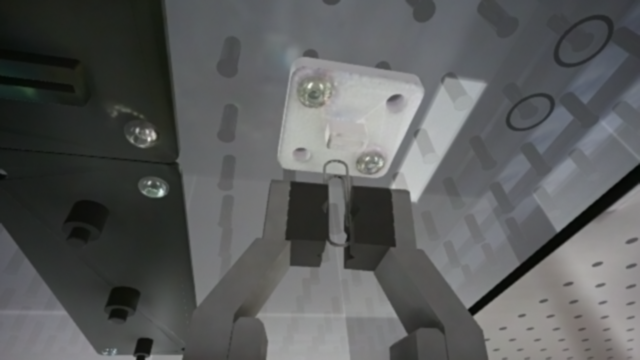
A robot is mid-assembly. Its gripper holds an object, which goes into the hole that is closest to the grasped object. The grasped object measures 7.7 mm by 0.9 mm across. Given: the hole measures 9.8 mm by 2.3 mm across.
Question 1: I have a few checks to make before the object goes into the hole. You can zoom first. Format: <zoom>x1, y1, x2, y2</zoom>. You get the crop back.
<zoom>260, 100, 400, 240</zoom>
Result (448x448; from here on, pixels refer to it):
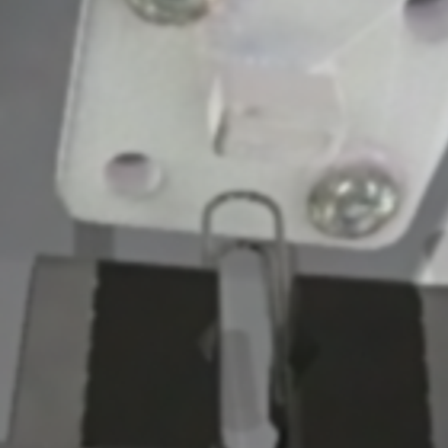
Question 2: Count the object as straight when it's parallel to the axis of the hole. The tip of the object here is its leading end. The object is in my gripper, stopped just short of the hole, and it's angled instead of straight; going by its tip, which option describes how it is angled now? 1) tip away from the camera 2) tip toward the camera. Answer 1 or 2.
1
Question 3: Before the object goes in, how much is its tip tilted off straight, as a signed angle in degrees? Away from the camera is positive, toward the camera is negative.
+8°
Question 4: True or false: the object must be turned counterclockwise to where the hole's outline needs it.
False
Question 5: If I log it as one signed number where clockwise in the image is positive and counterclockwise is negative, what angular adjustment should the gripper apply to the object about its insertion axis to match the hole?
12°
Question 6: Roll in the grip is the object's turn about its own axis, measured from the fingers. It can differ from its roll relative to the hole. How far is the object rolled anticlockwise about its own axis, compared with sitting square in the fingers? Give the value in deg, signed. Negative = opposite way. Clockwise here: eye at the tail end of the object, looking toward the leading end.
6
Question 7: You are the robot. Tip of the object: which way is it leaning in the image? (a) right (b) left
a
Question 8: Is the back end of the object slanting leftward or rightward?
It slants leftward.
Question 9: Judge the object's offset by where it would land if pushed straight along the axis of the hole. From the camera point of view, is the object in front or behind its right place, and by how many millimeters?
Behind, 3.8 mm
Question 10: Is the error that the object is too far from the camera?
Yes
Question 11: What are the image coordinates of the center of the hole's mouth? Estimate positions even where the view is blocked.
(280, 137)
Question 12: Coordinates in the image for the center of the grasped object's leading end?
(241, 192)
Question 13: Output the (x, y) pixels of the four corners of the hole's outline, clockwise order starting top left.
(234, 122), (332, 133), (325, 151), (228, 140)
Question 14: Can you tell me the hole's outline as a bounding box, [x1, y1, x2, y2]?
[228, 122, 332, 151]
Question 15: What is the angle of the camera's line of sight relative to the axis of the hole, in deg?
41°
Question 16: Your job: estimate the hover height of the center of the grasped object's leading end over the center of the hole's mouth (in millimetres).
2.7 mm
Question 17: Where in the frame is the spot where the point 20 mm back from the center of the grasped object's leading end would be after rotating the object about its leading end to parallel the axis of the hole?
(264, 352)
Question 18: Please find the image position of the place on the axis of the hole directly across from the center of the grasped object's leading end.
(283, 155)
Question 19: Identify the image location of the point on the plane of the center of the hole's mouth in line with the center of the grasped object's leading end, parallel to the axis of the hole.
(239, 173)
